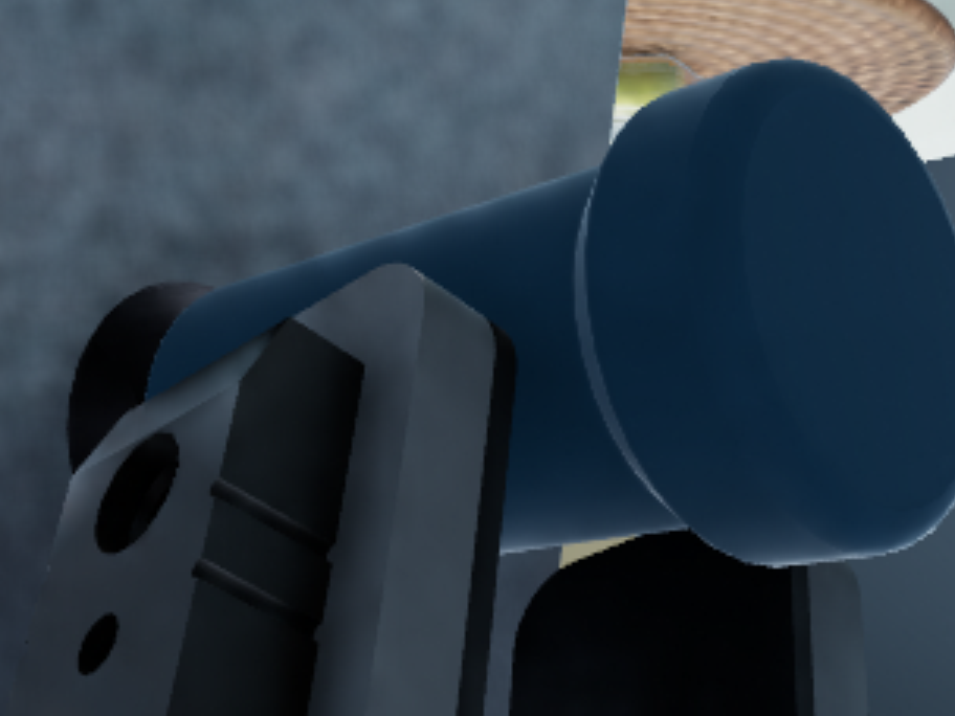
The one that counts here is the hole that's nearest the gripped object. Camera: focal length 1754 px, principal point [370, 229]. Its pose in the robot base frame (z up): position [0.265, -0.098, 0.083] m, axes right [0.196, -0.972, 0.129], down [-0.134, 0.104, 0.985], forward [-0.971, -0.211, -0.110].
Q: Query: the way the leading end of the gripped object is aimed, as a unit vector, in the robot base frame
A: [-0.83, 0.55, 0.06]

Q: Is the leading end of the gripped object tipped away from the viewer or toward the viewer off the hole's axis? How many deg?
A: Away, 2°

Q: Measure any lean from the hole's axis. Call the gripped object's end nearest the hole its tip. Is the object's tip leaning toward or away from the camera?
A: It's leaning away from the camera.

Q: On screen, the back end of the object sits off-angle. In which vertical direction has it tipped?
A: Up

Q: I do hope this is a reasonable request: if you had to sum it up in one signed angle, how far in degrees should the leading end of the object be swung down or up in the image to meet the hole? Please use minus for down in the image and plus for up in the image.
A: +3°

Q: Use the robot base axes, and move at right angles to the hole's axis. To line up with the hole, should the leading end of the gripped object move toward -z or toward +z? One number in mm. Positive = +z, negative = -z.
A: 0

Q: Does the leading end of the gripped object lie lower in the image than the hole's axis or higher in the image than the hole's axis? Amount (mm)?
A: 0 mm

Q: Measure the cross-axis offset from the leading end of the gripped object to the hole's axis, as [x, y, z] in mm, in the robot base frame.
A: [0.2, 0.3, -0.4]
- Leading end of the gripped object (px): [263, 431]
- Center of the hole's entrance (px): [194, 435]
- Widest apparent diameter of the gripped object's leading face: 303 px
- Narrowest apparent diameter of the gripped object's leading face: 225 px
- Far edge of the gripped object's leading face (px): [368, 416]
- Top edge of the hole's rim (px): [174, 280]
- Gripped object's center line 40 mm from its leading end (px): [732, 324]
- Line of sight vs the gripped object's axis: 42°
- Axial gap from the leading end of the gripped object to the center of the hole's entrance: 7 mm
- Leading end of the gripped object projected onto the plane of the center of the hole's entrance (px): [197, 440]
